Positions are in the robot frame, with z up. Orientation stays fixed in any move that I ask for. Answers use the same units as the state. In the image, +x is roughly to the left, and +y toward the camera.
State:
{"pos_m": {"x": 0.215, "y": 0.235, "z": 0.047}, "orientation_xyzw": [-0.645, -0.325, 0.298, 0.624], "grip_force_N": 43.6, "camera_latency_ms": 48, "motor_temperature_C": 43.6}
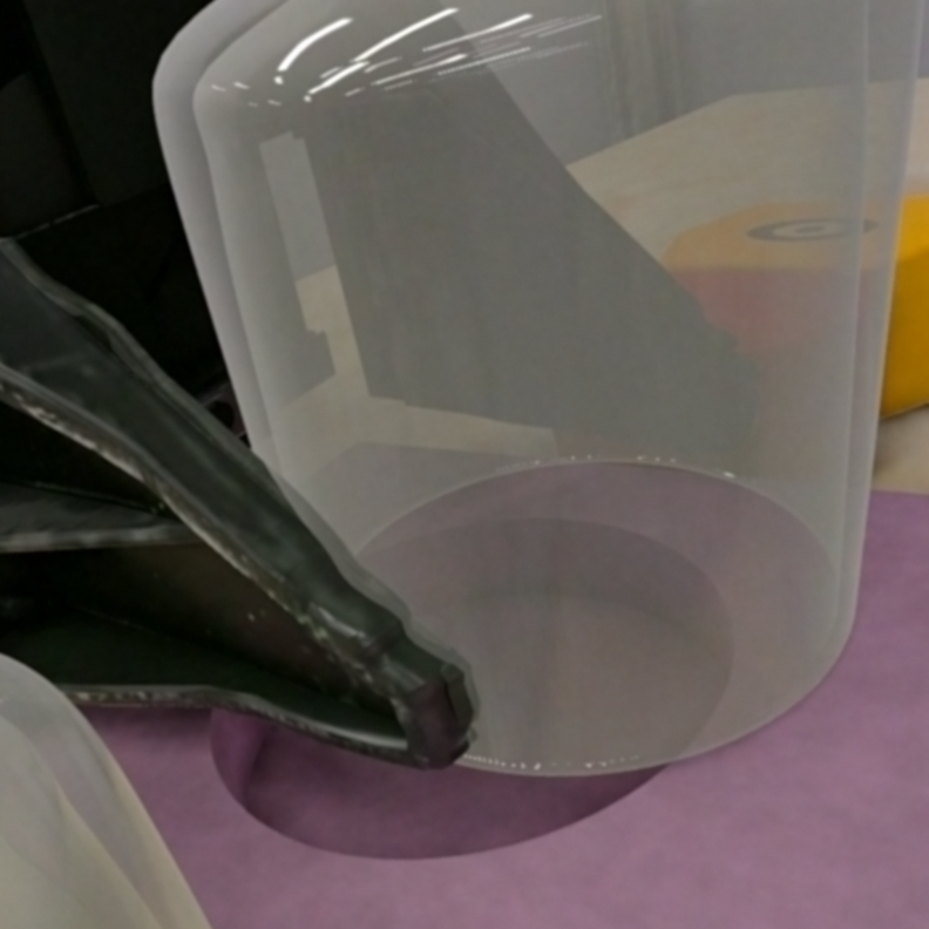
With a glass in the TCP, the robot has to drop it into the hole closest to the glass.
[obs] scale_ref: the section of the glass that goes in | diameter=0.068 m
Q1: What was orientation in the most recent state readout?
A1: [-0.645, -0.325, 0.298, 0.624]
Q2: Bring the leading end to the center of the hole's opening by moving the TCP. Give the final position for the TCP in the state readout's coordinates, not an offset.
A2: {"x": 0.231, "y": 0.240, "z": 0.043}
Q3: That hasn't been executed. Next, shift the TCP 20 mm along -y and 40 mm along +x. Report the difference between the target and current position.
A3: {"x": 0.040, "y": -0.020, "z": 0.000}
